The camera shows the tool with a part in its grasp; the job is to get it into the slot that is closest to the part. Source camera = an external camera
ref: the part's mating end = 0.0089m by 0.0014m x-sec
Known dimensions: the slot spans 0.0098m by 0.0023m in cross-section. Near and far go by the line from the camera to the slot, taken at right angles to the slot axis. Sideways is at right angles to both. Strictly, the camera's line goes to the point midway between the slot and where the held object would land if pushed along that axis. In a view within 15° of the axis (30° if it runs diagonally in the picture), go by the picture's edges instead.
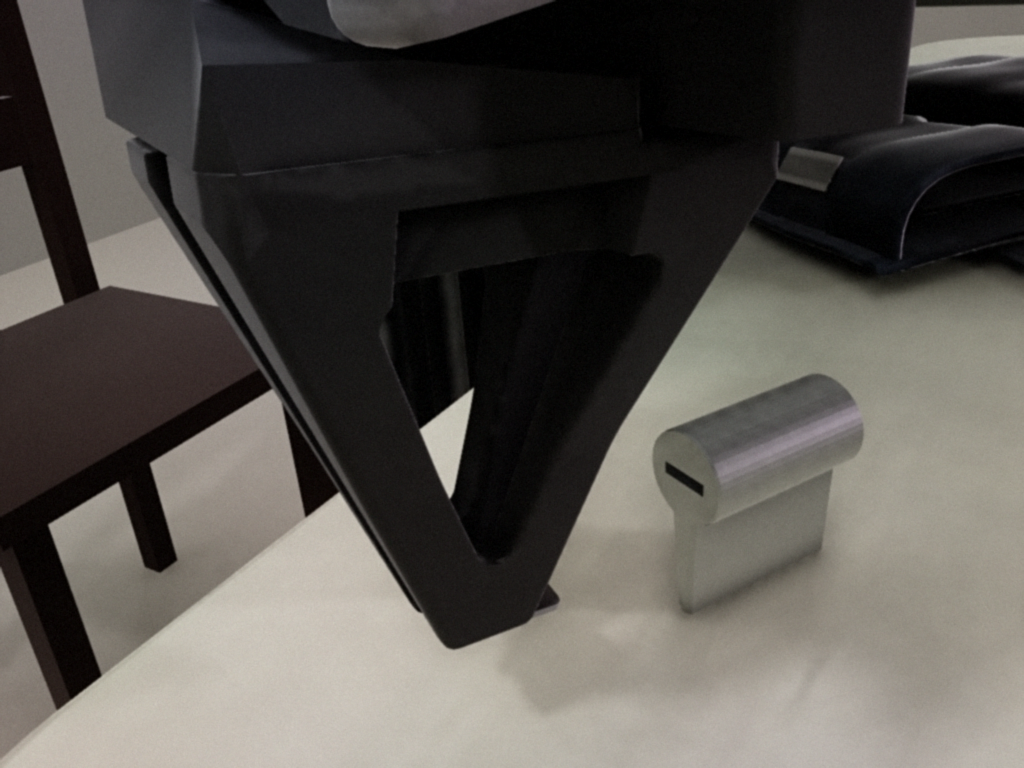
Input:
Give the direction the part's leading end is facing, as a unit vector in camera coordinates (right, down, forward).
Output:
[0.87, -0.16, 0.47]

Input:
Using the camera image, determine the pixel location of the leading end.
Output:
(548, 586)

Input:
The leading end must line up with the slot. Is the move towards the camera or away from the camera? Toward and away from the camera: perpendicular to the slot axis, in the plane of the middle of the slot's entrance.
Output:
Towards

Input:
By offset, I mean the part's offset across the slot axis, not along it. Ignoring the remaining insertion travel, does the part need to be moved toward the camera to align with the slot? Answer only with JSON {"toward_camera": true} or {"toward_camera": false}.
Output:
{"toward_camera": true}

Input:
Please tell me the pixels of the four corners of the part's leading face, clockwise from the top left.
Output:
(536, 566), (563, 602), (561, 608), (535, 572)

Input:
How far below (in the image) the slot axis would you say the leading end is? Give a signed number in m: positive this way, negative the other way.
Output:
0.007

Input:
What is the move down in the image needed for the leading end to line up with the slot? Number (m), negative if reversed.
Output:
-0.007

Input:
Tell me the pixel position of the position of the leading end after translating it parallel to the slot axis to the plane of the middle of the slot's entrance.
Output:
(685, 525)

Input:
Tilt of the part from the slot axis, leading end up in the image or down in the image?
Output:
Down

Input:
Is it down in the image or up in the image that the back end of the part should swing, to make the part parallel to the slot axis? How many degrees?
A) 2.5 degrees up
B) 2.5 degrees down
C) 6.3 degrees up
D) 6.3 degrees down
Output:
D

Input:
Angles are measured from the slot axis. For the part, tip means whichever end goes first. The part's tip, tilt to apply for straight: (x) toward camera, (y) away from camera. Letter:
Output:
x

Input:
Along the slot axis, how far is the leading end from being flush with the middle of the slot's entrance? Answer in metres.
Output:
0.028 m

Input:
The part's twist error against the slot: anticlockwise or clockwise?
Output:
The twist error is clockwise.

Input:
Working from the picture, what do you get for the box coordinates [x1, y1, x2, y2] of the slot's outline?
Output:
[665, 460, 703, 497]

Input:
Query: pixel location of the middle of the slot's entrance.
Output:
(683, 478)

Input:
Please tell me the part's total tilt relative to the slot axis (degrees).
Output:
7.7 degrees
